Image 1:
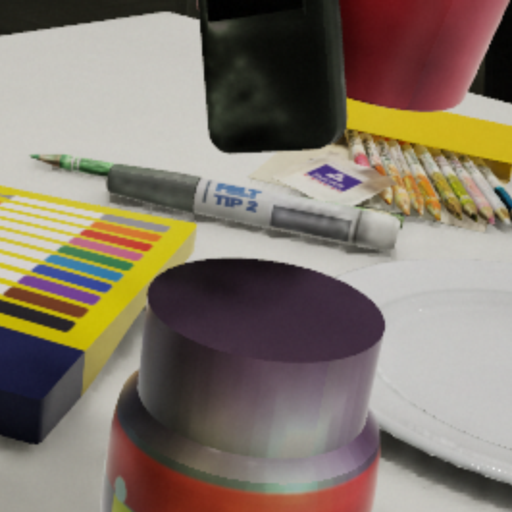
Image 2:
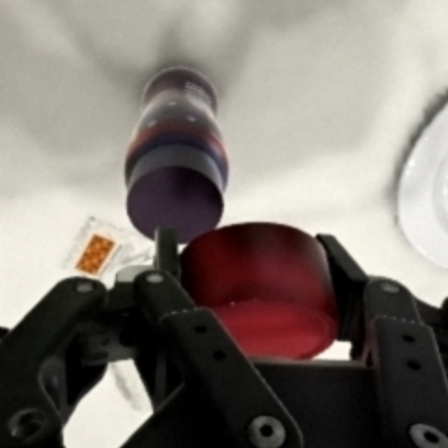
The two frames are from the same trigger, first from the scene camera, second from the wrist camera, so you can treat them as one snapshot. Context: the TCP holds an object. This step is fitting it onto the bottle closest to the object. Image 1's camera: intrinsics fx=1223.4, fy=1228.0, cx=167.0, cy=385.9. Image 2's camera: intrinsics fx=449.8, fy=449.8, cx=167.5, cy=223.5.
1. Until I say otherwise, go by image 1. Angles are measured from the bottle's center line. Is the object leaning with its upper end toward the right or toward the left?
Its upper end is leaning toward the right.
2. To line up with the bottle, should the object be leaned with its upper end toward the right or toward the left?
Its upper end should be leaned toward the left.
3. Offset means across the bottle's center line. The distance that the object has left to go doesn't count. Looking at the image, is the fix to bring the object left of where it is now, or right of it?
The fix is to bring it left.
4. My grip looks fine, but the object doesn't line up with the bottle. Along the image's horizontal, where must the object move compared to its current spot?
To the left of it.
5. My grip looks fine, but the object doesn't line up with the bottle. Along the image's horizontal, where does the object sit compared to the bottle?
To the right of it.
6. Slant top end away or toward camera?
away
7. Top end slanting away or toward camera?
toward
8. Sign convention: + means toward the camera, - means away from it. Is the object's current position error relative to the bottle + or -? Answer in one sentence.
The error is -.
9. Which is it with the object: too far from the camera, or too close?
Too far from the camera, 26.6 mm.
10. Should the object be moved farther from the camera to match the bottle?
No
